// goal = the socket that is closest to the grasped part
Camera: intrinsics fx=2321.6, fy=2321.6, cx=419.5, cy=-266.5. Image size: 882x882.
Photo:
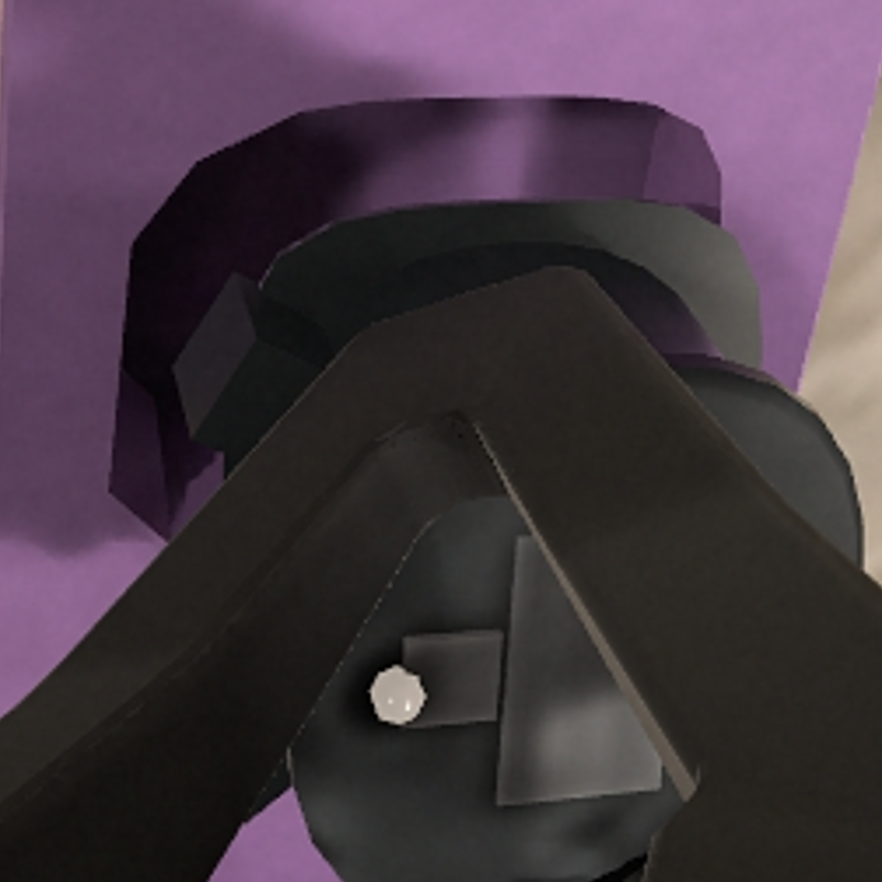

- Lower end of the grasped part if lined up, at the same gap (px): [442, 416]
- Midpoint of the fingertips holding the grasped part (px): [572, 500]
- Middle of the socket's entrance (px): [419, 328]
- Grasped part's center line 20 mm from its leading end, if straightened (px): [535, 728]
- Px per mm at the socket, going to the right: 15.4
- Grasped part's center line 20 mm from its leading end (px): [552, 652]
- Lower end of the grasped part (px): [462, 460]
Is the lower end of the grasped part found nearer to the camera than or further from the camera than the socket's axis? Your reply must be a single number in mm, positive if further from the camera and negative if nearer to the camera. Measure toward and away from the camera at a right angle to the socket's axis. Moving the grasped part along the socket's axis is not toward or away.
4
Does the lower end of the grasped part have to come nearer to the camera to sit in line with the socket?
Yes
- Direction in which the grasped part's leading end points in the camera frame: [-0.23, -0.23, 0.95]
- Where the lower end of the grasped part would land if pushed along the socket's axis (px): [438, 370]
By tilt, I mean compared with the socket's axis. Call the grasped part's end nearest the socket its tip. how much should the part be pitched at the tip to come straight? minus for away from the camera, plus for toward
+14°
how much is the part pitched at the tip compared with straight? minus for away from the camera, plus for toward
-14°
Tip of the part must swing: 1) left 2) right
2
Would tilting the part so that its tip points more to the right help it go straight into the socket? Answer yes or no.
yes
